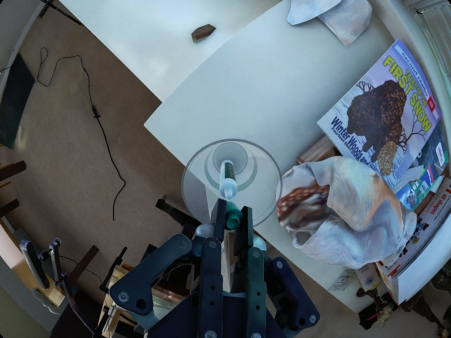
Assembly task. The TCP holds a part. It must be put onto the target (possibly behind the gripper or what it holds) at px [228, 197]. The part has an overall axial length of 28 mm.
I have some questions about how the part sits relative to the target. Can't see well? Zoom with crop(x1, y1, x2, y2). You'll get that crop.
crop(160, 150, 260, 250)
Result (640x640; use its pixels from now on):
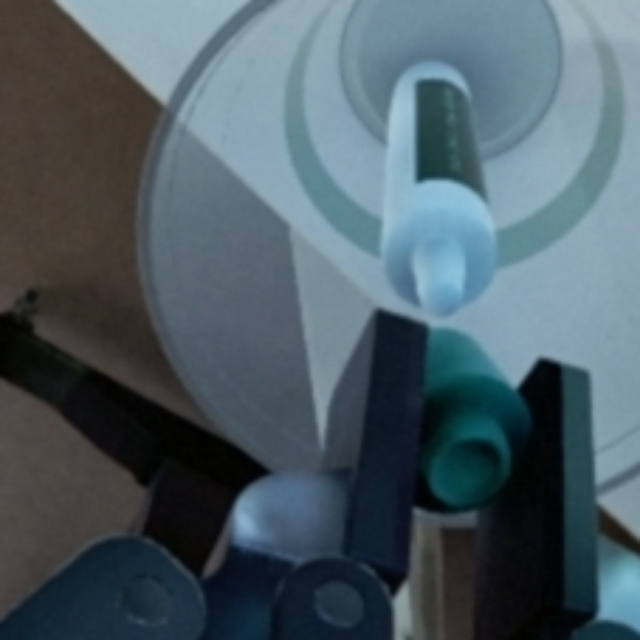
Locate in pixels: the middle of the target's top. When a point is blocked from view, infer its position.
[440, 303]
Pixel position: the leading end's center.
[429, 386]
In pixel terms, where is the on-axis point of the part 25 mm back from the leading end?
[466, 461]
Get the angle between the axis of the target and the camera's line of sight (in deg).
26°
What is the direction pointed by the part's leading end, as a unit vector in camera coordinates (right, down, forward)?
[-0.17, -0.16, 0.97]
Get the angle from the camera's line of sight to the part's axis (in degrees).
24°
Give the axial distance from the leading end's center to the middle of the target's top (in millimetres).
7.9 mm
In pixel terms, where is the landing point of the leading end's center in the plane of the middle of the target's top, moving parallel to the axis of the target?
[429, 359]
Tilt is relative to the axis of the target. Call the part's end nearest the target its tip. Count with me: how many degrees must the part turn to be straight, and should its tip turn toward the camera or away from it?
8 degrees, toward the camera.
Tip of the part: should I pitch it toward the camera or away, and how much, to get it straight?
Toward, 8°
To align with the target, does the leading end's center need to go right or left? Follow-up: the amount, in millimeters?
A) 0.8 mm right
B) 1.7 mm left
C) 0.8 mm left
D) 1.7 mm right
D
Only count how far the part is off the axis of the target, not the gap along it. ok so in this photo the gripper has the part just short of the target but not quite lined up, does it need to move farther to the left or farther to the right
farther to the right
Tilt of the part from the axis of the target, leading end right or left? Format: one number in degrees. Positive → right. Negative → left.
-10
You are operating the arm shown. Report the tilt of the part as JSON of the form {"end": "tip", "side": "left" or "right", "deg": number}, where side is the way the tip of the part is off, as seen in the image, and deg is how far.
{"end": "tip", "side": "left", "deg": 10}
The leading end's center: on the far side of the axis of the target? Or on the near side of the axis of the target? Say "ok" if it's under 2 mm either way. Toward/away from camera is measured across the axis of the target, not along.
Far side
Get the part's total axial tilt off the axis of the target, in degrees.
13°
